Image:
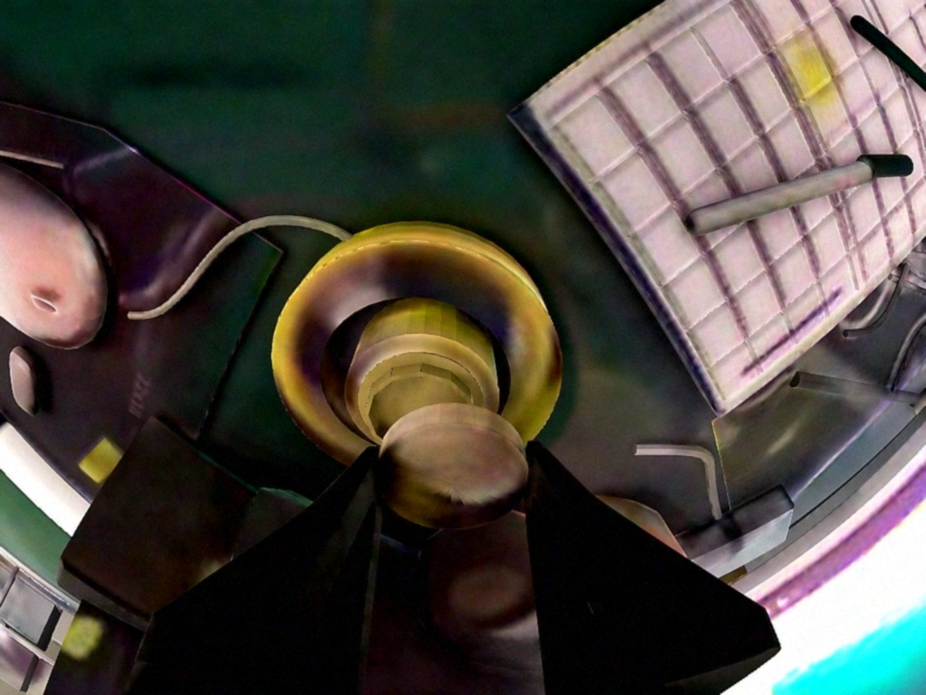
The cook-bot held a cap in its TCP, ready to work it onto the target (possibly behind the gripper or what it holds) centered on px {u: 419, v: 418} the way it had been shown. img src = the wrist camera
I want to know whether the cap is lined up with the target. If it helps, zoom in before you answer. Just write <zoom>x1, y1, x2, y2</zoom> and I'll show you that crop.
<zoom>230, 260, 570, 600</zoom>
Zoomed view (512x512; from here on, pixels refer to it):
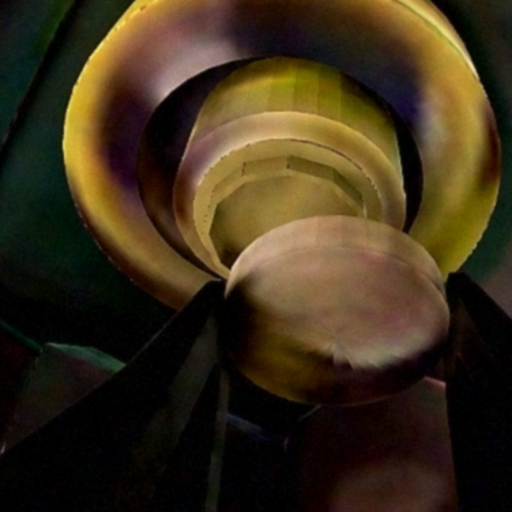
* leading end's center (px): [335, 303]
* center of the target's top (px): [286, 238]
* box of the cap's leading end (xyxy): [225, 215, 443, 374]
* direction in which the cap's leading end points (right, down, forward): [-0.02, -0.47, 0.88]
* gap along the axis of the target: 17.5 mm
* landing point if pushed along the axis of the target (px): [335, 241]
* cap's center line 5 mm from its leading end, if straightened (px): [335, 324]
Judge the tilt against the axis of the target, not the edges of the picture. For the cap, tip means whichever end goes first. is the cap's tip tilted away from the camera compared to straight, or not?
yes
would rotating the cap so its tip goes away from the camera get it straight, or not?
no
